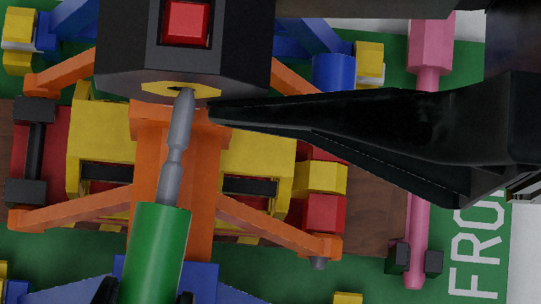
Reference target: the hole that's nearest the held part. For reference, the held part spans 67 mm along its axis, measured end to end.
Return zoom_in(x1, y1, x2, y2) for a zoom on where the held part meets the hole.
zoom_in(110, 50, 260, 200)
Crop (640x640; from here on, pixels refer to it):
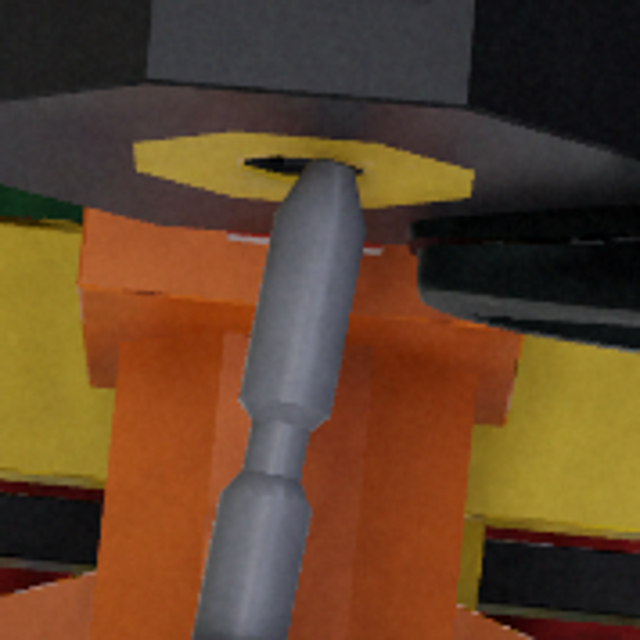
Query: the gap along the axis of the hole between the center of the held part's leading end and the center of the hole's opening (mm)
0.8 mm
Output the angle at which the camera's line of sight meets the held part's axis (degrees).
80°
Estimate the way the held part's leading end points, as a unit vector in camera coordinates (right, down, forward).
[0.18, -0.97, 0.14]
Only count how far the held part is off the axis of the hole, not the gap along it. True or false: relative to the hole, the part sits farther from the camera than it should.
False
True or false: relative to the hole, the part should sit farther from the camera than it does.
True
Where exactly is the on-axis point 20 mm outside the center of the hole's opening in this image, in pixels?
[281, 471]
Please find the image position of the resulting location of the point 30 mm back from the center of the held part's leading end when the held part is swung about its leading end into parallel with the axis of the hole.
[297, 624]
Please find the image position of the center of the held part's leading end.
[332, 162]
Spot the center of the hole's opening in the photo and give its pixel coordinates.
[304, 169]
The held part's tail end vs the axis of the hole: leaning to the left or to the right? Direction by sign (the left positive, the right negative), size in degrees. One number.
+7
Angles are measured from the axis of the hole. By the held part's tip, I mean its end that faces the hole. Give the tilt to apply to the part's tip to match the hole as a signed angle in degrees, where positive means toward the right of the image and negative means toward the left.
-7°
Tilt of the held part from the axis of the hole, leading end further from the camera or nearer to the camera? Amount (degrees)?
nearer, 1°
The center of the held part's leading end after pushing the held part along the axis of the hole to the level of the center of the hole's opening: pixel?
[333, 150]
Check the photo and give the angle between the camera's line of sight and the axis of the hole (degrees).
79°
